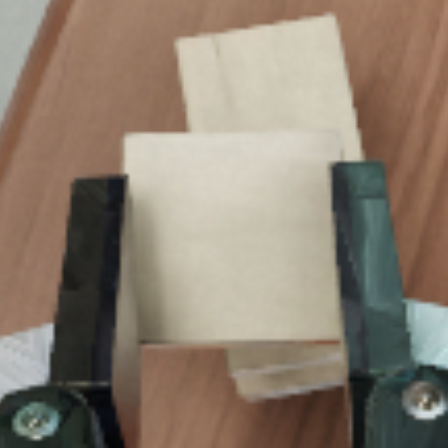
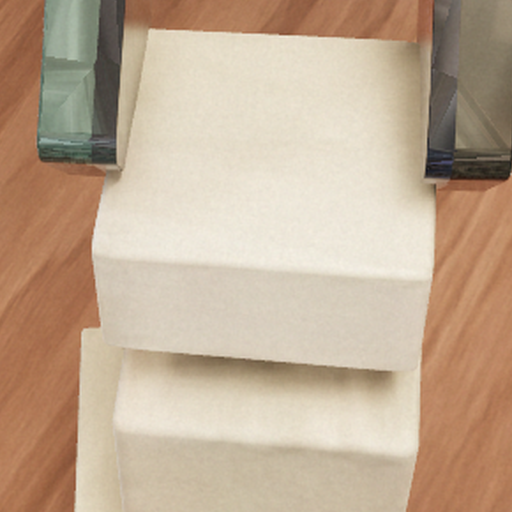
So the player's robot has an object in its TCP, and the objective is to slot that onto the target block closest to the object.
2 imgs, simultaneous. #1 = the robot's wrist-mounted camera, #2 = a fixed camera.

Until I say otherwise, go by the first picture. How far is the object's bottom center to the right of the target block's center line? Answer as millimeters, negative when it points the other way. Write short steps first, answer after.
Bottom at (239, 248), target block at (235, 229)
Gap along the axis ≈ 6.0 mm
Pushed straight on, it lands at (241, 254)
Its miss has a component of 5.8 px right
Scale that way ≈ 6.77 px/mm
Offset = 5.8 / 6.77 = 0.9 mm
Final answer: 0.9
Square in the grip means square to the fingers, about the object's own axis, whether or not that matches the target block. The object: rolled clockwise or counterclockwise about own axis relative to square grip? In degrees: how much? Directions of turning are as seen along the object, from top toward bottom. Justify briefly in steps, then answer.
Across its bottom, its midline runs from (135, 250) to (343, 244)
Square in the fingers, that would run from (135, 253) to (343, 241)
So it's rolled about 2° clockwise
Final answer: 2° clockwise
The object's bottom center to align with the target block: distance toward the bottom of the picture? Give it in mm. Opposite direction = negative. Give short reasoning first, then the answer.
Bottom at (239, 248), target block at (235, 229)
Gap along the axis ≈ 6.0 mm
Pushed straight on, it lands at (241, 254)
Its miss has a component of 24.6 px toward the bottom of the picture
Scale that way ≈ 6.56 px/mm
Offset = 24.6 / 6.56 = 3.8 mm
Final answer: -3.8
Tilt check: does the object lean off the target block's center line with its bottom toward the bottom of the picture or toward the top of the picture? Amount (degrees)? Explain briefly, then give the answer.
Bottom at (239, 248)
10 mm back along its center line: (235, 239)
If it were straight, that would be at (236, 238)
The difference has a component of 1.1 px toward the bottom of the picture
At about 7.13 px/mm, that's 1.1 / 7.13 = 0.2 mm
Its top leans asin(0.2 / 10) = 1° that way, so its bottom points toward the top of the picture
Final answer: 1° up
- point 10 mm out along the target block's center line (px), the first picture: (232, 218)
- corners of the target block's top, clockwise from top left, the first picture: (135, 134), (329, 126), (341, 326), (138, 334)
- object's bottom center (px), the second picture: (270, 243)
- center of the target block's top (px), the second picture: (274, 309)
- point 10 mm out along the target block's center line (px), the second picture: (274, 248)
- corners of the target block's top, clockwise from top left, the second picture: (148, 186), (426, 201), (420, 452), (108, 426)
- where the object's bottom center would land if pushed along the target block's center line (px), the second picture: (270, 279)
